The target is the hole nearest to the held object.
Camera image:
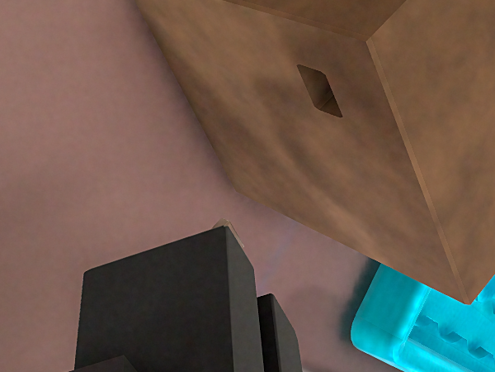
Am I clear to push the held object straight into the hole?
No. Twist the held object 3° clockwise, as seen from its rear end. Shift the held object 4 mm to the left. Then guide it straight in.
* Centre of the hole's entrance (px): [319, 91]
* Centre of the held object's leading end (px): [233, 231]
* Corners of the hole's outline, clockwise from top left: [295, 62], [324, 72], [343, 119], [315, 108]
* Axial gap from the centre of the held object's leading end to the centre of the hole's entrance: 19 mm
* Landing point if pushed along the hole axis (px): [345, 113]
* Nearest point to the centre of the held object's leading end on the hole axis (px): [207, 206]
